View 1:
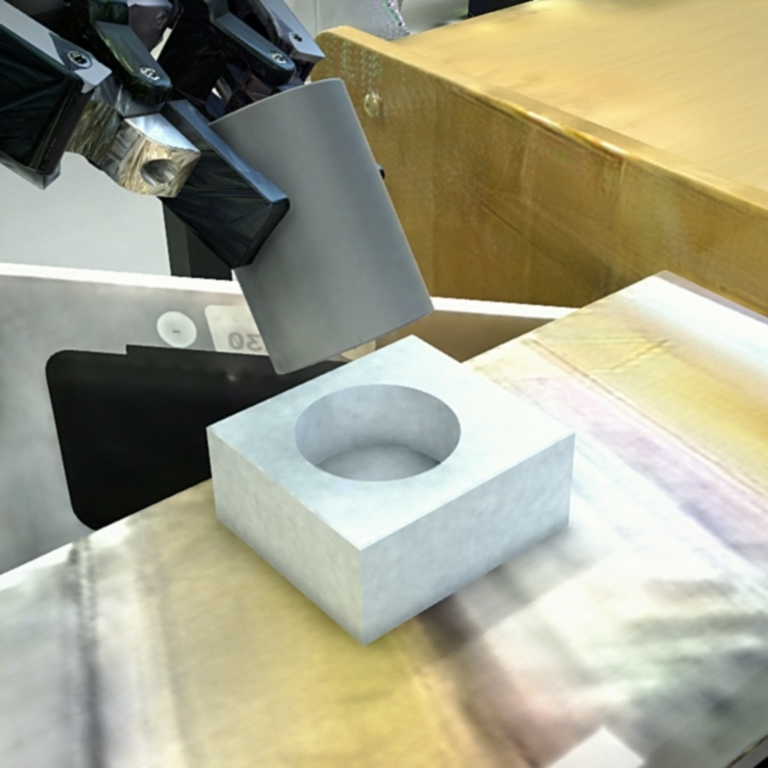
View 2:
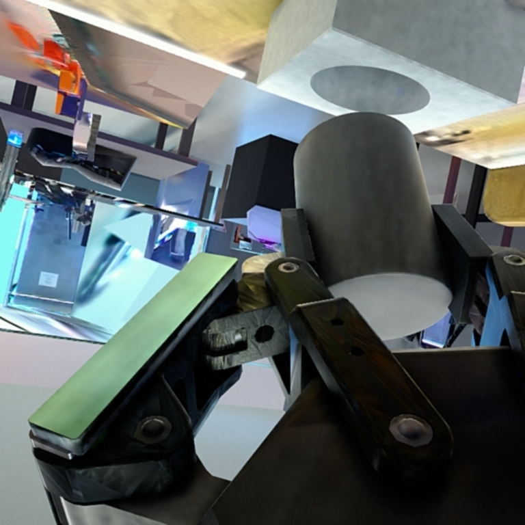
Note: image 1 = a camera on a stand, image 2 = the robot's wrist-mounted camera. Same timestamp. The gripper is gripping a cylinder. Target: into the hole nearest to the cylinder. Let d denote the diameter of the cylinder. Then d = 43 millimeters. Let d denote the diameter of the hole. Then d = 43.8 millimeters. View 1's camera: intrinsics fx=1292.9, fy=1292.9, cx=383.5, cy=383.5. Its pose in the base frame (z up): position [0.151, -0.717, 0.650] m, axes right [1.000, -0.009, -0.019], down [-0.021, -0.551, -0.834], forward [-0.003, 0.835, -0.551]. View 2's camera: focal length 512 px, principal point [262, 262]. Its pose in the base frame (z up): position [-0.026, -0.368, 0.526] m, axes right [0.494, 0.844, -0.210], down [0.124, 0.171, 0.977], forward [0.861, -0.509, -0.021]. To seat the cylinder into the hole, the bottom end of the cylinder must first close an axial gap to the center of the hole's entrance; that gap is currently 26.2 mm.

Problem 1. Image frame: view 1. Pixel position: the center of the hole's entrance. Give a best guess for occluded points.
[377, 430]
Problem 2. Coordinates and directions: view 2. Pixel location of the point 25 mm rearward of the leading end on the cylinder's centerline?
[362, 213]
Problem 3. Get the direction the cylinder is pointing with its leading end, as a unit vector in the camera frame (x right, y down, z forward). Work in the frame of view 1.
[0.38, 0.92, 0.10]
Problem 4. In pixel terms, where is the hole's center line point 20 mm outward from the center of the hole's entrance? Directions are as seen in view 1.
[375, 365]
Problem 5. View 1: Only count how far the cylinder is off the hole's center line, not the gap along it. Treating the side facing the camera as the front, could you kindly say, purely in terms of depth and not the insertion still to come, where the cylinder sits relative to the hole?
Behind it
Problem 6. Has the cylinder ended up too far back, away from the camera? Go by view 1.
Yes
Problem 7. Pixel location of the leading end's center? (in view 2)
[353, 158]
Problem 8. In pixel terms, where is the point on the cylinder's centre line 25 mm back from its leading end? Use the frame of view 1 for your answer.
[318, 249]
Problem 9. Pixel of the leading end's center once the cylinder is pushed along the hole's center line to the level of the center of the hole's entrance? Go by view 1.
[359, 426]
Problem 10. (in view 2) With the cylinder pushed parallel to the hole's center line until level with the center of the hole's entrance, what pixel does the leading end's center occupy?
[368, 87]
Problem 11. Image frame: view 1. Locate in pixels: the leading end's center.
[356, 342]
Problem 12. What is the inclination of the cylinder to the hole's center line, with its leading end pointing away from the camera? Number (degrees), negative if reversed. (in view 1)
-27.8
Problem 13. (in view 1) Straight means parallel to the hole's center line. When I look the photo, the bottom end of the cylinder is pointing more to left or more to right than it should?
right
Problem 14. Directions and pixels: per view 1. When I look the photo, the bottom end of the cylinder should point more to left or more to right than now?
left
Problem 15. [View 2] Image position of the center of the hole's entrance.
[368, 92]
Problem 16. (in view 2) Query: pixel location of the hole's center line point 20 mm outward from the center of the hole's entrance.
[357, 145]
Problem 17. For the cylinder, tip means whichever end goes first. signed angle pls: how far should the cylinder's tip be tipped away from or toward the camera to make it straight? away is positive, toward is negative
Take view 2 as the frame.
-30.9°
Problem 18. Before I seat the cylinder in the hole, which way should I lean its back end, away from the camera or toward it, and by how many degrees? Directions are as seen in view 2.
Away from the camera, by 30.9 degrees.
